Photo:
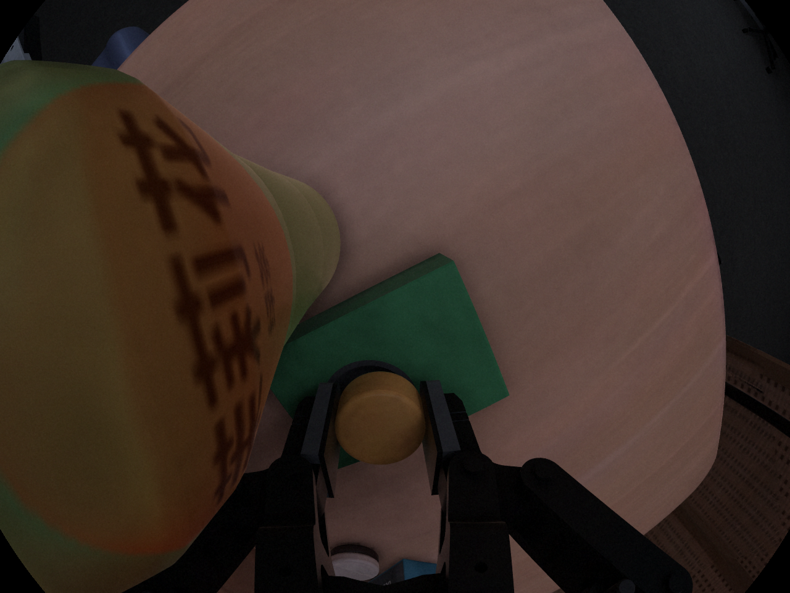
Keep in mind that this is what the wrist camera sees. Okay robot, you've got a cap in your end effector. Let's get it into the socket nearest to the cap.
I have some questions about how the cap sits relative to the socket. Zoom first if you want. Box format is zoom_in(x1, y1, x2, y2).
zoom_in(290, 240, 510, 460)
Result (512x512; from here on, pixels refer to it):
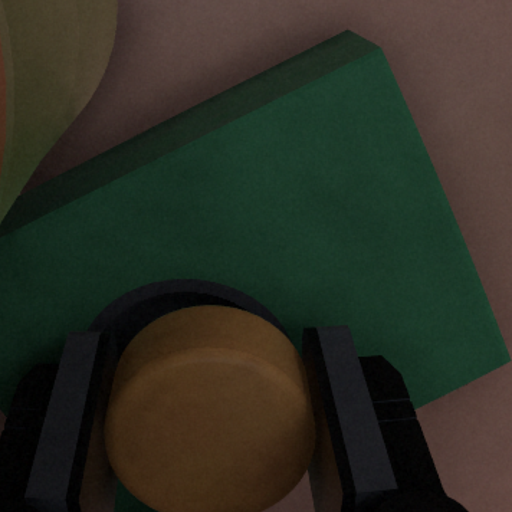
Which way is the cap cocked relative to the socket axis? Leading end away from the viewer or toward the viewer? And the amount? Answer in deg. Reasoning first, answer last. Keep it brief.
If it were straight, the cap would be seen about 34° from end-on
It's seen about 29° from end-on
Its back end leans 34 - 29 = 5° toward the viewer, so its leading end points away from the viewer
Final answer: Away, 5°
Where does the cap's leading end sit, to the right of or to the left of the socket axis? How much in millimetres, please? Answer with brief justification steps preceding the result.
Leading end at x=210, y=390, socket at x=187, y=377
Gap along the axis ≈ 16.3 mm
Pushed straight in, it lands at x=209, y=340
Its miss has a component of 22.5 px to the right
Scale that way ≈ 5.49 px/mm
Offset = 22.5 / 5.49 = 4.1 mm
Final answer: Right, 4.1 mm
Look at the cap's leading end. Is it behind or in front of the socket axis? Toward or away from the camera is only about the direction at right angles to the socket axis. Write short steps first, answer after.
Leading end at x=210, y=390, socket at x=187, y=377
Gap along the axis ≈ 16.3 mm
Pushed straight in, it lands at x=209, y=340
Its miss has a component of 37.7 px toward the viewer
Scale that way ≈ 4.61 px/mm
Offset = 37.7 / 4.61 = 8.2 mm
Final answer: In front
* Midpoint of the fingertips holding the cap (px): x=210, y=399
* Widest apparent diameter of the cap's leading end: 192 px
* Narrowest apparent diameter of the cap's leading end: 164 px
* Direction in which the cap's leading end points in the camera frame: [-0.04, -0.16, 0.99]
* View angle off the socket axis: 33°
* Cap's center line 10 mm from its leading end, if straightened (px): x=211, y=426
